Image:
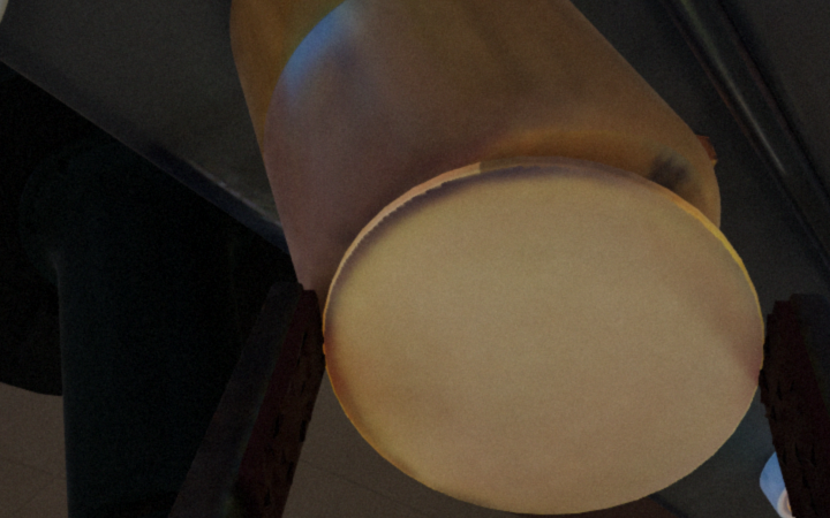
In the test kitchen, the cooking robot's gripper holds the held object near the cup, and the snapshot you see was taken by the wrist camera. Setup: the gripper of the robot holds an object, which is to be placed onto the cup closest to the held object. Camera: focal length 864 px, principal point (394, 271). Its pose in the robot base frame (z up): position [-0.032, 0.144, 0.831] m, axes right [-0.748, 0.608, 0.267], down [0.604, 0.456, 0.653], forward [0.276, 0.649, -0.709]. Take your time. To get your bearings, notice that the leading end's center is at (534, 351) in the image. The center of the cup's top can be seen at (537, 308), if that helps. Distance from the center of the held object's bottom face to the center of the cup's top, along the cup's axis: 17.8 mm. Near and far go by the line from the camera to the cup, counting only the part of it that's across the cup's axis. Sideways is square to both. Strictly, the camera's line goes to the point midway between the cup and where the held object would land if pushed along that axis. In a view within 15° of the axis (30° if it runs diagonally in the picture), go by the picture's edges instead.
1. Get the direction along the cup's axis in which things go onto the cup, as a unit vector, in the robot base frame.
[0.00, 0.00, -1.00]

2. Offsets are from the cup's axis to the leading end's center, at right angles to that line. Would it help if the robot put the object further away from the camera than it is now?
Yes

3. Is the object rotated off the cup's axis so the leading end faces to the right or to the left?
Right

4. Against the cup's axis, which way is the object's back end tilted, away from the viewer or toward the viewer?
Toward

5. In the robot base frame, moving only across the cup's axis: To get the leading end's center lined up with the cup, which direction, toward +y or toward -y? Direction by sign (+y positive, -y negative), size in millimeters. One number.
+13

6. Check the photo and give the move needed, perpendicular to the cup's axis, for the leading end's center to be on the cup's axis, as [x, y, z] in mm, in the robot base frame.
[-1.2, 12.9, 0.0]

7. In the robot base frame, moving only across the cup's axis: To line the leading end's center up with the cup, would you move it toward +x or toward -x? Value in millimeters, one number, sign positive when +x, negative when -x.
-1

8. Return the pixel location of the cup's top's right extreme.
(711, 216)

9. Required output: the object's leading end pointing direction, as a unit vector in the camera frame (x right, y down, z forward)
[0.15, -0.52, 0.84]

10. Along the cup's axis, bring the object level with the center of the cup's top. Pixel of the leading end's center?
(497, 282)

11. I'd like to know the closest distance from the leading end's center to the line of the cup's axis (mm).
13
